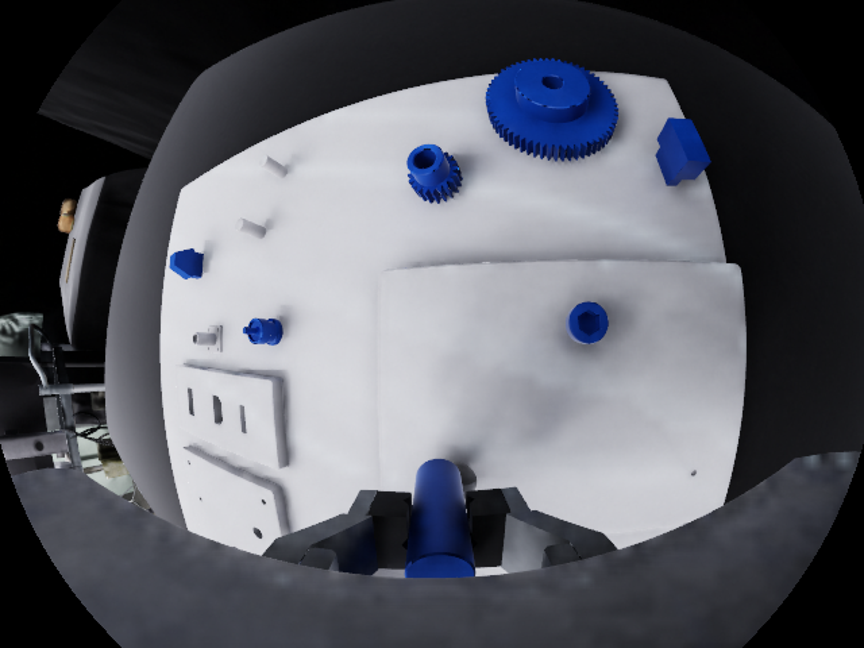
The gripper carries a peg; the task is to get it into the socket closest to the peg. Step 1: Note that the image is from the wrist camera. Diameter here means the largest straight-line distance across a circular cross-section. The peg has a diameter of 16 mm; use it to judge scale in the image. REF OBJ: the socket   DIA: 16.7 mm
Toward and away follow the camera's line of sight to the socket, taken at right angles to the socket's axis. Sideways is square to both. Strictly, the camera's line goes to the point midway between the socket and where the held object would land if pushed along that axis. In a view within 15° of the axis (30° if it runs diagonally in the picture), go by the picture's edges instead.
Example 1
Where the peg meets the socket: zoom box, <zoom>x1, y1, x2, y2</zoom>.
<zoom>300, 398, 550, 648</zoom>
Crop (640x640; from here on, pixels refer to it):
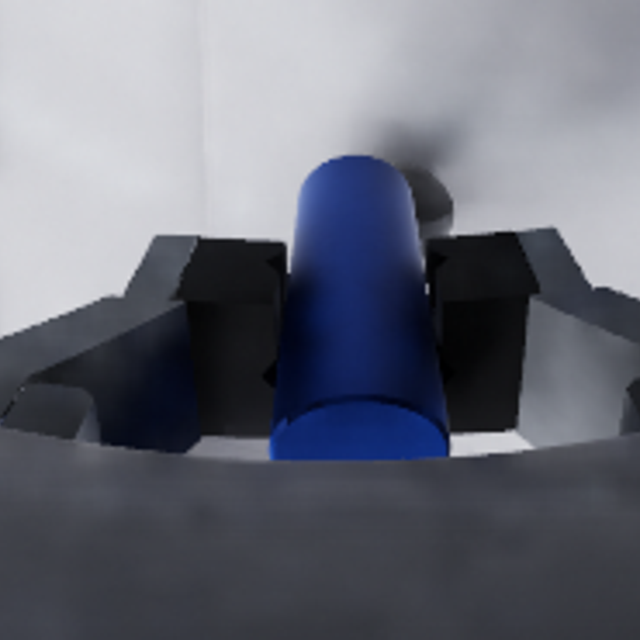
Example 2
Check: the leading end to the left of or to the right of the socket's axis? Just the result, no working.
left
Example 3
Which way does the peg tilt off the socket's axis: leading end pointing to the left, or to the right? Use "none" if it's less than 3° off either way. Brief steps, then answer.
Leading end at (355, 202)
30 mm back along its center line: (357, 333)
If it were straight, that would be at (279, 308)
The difference has a component of 79.1 px to the right
At about 9.24 px/mm, that's 79.1 / 9.24 = 8.6 mm
Its rear end leans asin(8.6 / 30) = 17° that way, so its leading end points to the left
So: left
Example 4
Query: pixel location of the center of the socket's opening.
(397, 212)
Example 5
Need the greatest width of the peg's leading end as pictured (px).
114 px
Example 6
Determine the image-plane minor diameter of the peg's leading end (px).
95 px
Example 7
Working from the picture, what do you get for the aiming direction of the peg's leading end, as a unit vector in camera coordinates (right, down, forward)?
[0.01, -0.02, 1.00]
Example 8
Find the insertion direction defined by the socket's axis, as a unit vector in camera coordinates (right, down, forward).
[0.29, 0.06, 0.96]
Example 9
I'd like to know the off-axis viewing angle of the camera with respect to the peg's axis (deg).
30°
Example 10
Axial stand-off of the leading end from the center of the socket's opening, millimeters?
6.5 mm
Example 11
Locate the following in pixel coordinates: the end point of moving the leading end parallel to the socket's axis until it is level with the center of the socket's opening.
(366, 185)
